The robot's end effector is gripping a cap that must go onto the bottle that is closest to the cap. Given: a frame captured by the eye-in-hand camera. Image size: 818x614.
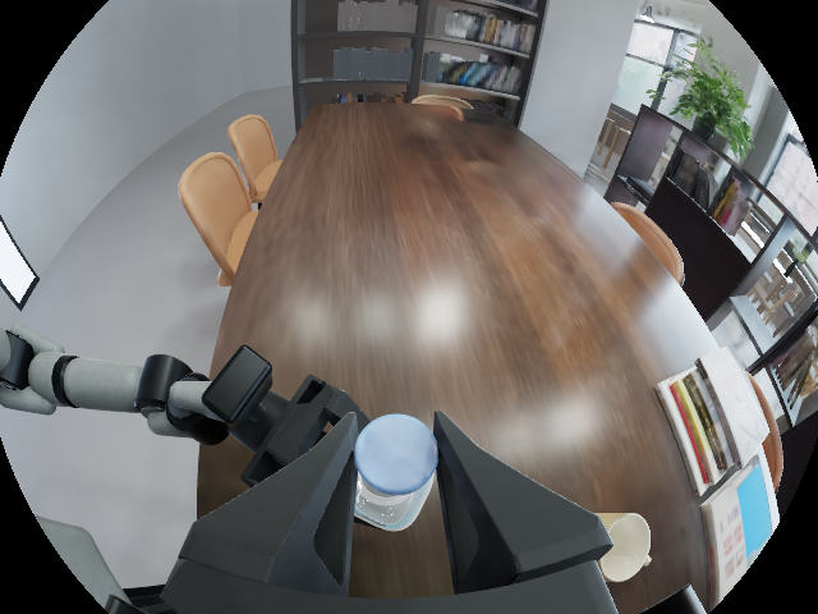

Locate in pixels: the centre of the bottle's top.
(386, 471)
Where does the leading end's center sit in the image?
(396, 459)
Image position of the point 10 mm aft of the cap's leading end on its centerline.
(396, 454)
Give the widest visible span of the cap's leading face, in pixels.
76
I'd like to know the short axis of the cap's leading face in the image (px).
71
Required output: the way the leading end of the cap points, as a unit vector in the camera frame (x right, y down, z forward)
[-0.02, 0.63, 0.78]
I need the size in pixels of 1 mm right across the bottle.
2.2
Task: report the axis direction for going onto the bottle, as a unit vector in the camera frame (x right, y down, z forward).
[-0.09, 0.64, 0.77]
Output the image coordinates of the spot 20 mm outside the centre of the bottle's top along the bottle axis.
(387, 465)
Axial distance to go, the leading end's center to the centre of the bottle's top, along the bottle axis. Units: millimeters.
Hard to tell when looking along the axis: about 17 to 33 mm. A look from the side would help.
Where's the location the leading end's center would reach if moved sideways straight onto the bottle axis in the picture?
(387, 465)
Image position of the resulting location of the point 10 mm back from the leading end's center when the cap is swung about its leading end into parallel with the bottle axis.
(398, 454)
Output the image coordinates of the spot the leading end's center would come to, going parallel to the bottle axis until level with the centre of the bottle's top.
(394, 466)
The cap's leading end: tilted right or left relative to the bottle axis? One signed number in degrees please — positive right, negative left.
+3.9
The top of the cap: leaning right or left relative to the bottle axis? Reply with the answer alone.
Left
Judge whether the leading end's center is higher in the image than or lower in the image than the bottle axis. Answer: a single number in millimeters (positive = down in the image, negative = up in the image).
-2.6
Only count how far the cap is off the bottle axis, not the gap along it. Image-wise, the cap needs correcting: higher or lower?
Lower
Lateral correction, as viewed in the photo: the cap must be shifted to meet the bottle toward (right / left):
Left
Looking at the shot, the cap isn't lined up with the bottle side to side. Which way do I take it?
Left
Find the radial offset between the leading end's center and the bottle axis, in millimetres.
4.7
